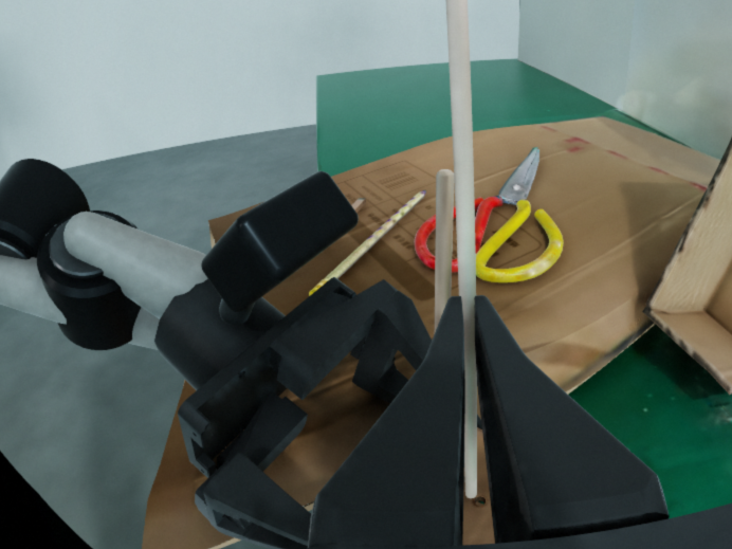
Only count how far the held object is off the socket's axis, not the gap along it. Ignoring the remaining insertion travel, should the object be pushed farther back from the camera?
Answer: No.
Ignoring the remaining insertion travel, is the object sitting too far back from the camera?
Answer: Yes.
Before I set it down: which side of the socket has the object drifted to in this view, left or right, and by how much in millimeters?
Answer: Left, 3.8 millimeters
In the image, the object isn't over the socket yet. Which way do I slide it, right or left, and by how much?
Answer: Right, 3.8 mm
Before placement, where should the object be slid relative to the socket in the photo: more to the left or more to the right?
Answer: It should be slid more to the right.
